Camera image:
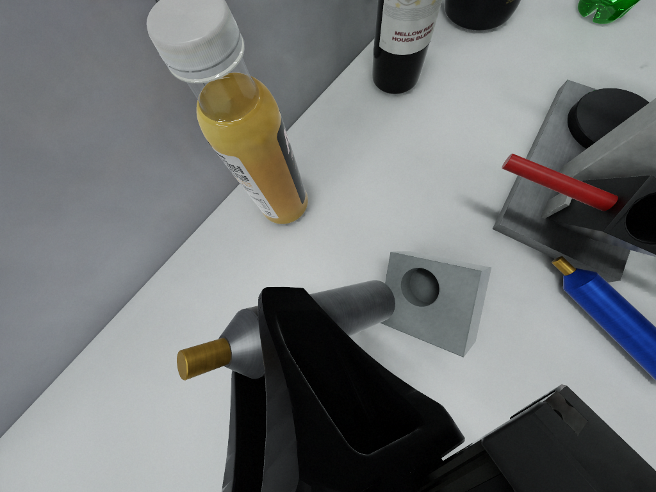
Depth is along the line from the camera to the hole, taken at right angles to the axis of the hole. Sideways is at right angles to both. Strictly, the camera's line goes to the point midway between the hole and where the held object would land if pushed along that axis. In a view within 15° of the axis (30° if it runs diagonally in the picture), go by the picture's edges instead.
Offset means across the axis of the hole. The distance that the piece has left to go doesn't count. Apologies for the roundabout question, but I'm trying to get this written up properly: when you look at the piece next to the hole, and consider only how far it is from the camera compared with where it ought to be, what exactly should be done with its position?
Move it closer to the camera
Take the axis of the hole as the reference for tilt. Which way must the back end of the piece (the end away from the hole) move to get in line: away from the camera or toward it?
Toward it
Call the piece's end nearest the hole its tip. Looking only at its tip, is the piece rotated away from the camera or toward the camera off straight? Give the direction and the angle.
Toward the camera, 3°
